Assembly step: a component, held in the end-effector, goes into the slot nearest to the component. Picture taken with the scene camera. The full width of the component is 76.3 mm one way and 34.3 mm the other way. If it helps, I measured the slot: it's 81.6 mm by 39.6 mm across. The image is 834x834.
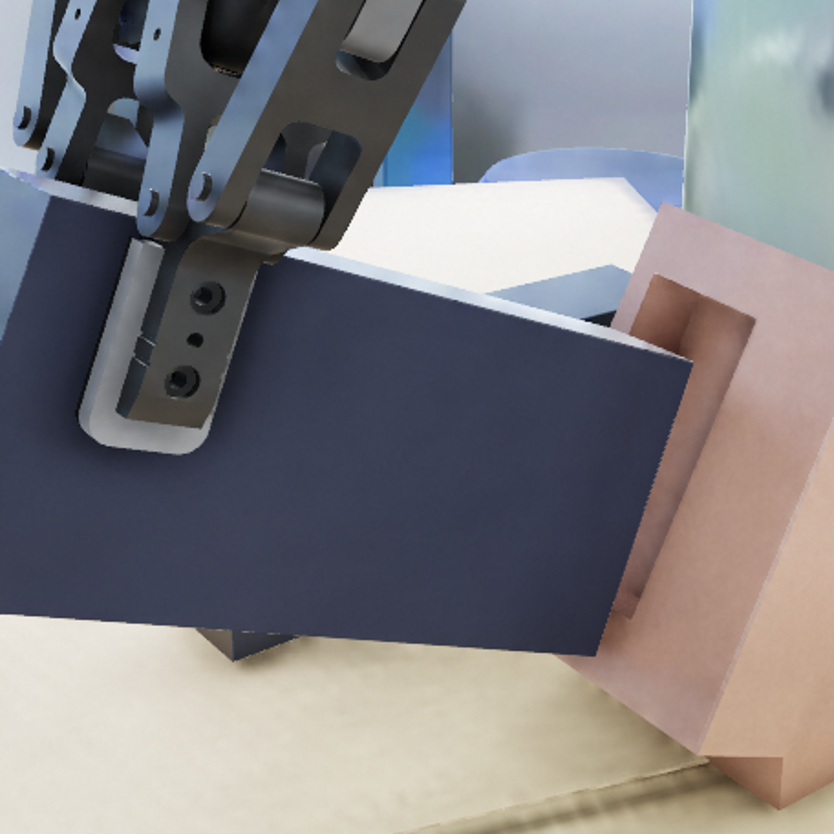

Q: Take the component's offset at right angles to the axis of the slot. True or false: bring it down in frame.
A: False
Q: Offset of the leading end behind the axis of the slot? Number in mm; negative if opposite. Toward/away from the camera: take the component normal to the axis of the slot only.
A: 1
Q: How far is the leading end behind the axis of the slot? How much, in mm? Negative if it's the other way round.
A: 1
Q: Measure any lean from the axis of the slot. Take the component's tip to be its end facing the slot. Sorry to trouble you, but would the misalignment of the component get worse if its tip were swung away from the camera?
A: No
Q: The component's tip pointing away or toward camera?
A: toward
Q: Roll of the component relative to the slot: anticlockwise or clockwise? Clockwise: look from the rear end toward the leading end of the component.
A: Anticlockwise
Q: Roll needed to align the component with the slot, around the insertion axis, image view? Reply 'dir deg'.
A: cw 3.4
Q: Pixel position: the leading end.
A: [605, 488]
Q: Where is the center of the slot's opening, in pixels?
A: [643, 441]
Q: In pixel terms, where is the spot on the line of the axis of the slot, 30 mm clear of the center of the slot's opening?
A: [558, 421]
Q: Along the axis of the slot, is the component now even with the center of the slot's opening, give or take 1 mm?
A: No
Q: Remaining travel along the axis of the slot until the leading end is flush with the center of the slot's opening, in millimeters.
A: 8 mm
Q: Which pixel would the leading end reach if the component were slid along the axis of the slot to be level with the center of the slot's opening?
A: [627, 493]
